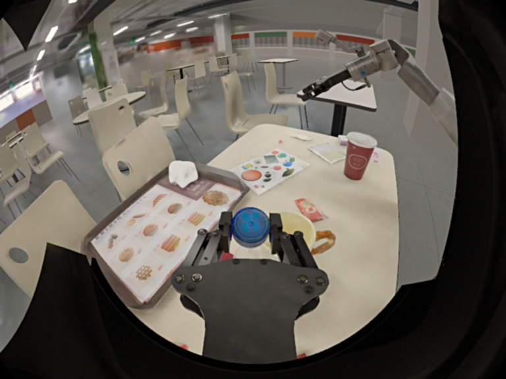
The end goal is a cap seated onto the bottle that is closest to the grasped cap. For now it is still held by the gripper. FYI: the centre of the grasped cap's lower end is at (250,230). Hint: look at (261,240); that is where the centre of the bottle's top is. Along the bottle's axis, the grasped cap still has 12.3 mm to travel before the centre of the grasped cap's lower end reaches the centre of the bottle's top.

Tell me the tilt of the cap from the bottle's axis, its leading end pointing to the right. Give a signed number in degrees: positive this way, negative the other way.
-4
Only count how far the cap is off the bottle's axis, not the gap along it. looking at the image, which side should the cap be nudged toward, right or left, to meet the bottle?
right
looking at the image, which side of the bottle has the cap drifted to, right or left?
left
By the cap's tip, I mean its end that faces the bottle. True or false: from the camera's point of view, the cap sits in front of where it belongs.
False
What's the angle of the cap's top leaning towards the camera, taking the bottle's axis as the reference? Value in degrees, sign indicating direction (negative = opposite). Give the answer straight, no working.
20
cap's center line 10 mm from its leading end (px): (250,226)
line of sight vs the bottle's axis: 36°
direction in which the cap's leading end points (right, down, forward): [-0.04, 0.51, 0.86]
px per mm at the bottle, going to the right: 1.1
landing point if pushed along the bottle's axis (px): (251,239)
